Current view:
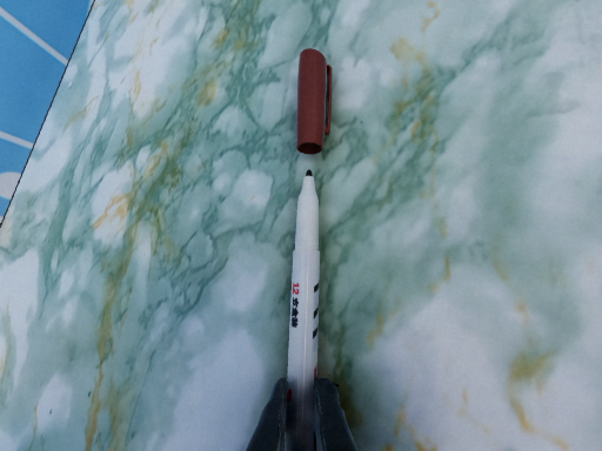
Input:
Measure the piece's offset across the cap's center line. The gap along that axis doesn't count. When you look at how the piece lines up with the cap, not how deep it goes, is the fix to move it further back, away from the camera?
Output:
No
